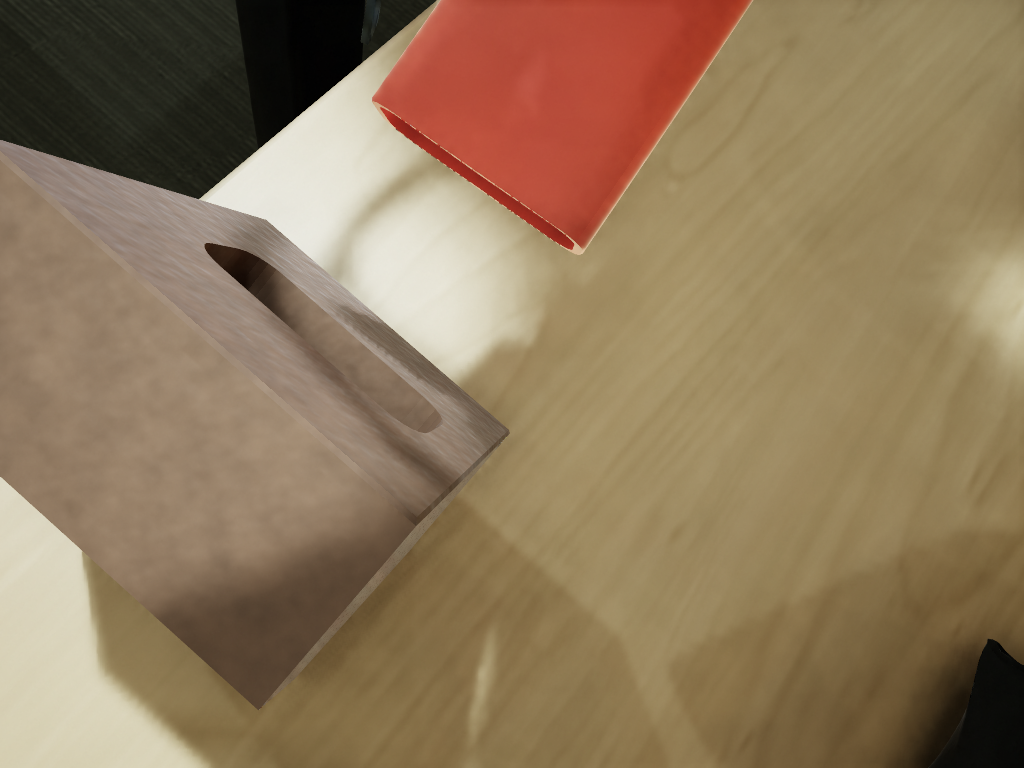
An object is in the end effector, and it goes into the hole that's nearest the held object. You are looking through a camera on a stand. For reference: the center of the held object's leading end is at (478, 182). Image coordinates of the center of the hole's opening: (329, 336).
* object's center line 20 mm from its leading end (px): (546, 83)
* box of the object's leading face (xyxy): [369, 101, 583, 257]
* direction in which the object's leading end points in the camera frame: [-0.57, 0.82, 0.04]
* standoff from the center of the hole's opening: 36 mm
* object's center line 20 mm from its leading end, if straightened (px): (555, 87)
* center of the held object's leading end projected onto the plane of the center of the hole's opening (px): (345, 345)
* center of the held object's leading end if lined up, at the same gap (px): (463, 170)

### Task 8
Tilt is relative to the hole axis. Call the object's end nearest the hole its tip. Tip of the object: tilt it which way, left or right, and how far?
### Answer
4.4° to the left

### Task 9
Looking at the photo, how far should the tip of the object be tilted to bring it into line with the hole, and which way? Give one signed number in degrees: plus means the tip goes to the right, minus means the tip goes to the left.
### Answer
-4.4°

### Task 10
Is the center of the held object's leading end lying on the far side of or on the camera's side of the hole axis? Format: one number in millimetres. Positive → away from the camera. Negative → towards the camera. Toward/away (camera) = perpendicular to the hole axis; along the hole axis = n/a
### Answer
2

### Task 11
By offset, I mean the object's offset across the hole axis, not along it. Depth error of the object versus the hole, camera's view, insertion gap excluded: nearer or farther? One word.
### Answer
farther

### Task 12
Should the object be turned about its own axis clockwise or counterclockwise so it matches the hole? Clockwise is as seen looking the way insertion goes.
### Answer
clockwise

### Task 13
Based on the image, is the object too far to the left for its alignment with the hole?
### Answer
No

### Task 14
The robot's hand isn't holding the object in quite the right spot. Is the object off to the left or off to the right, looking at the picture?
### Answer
It's off to the right.

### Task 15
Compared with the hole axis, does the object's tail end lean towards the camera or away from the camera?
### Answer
away
